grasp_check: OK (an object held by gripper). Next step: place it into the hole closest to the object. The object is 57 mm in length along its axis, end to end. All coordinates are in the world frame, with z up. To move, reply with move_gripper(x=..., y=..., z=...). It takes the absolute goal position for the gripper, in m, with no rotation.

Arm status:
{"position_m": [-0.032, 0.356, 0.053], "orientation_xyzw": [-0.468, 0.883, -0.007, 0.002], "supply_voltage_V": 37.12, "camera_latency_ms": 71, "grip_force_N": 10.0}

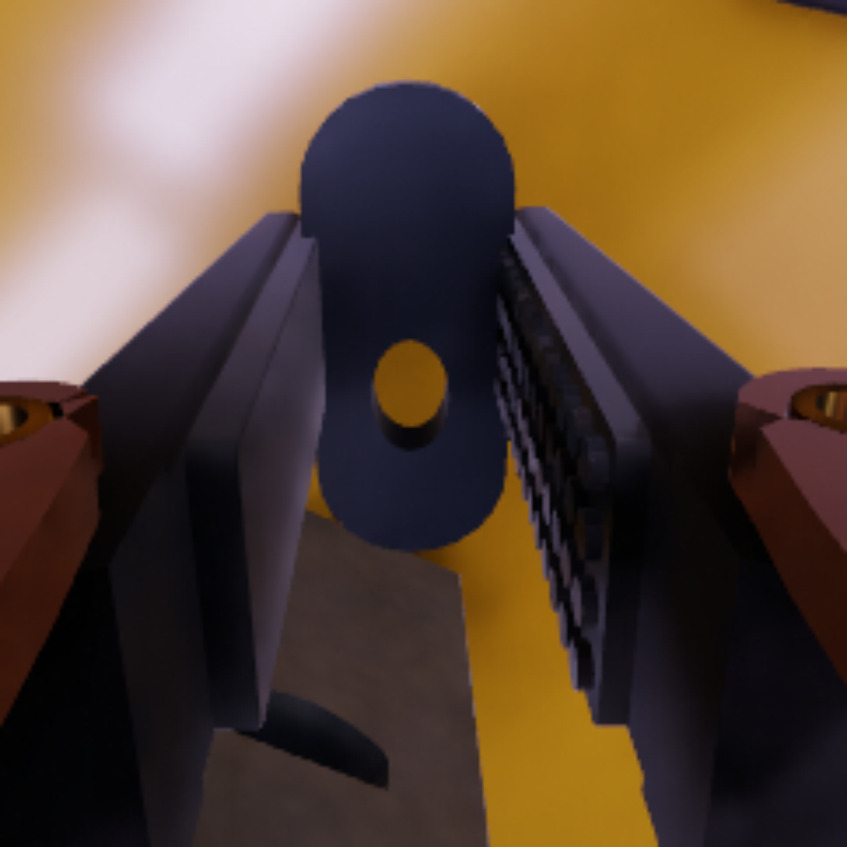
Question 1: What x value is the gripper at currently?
-0.032
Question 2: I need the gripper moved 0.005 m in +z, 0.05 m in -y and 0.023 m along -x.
move_gripper(x=-0.055, y=0.306, z=0.058)
